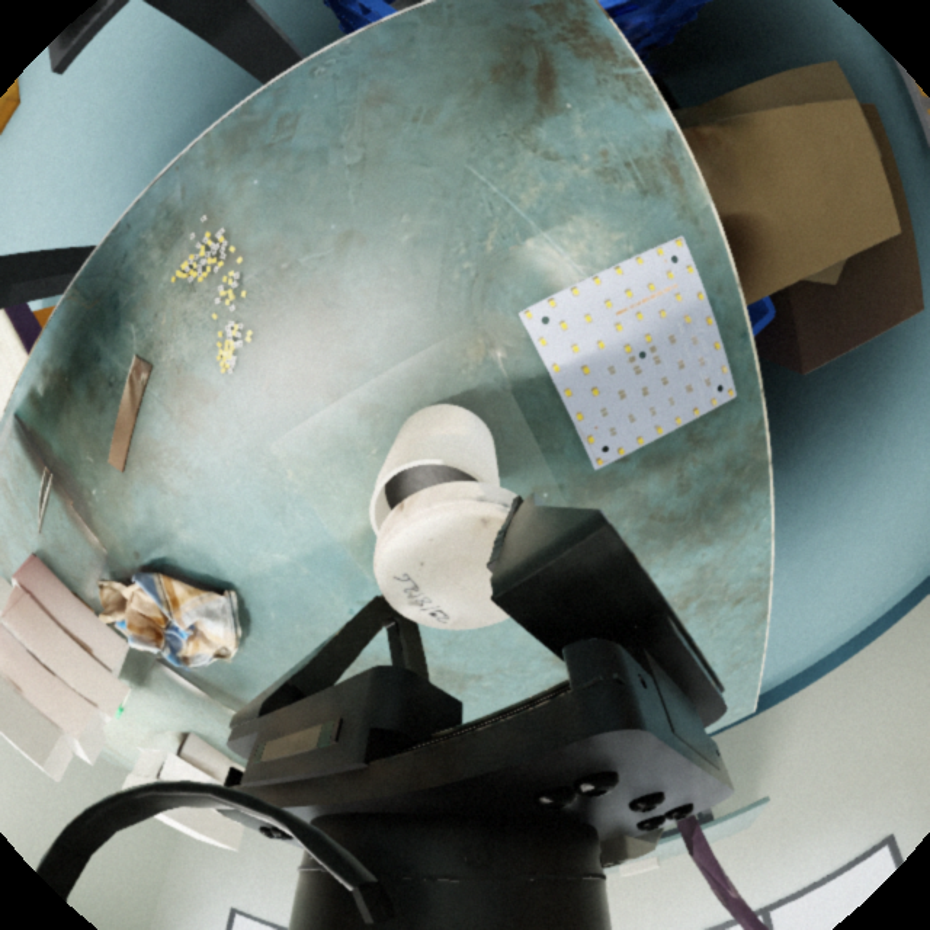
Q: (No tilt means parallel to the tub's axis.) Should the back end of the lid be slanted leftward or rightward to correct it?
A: It should be slanted leftward.
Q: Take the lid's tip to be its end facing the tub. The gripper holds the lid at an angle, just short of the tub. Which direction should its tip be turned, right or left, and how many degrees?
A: Right, 6.1 degrees
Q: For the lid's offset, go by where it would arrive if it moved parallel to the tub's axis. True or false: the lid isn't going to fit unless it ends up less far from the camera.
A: True
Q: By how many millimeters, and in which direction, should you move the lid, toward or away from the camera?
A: 2 mm toward the camera
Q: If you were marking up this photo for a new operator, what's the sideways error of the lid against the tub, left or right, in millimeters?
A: Right, 11 mm
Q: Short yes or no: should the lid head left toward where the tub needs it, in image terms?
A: Yes
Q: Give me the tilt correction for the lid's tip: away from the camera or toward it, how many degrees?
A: Away from the camera, 4.7°
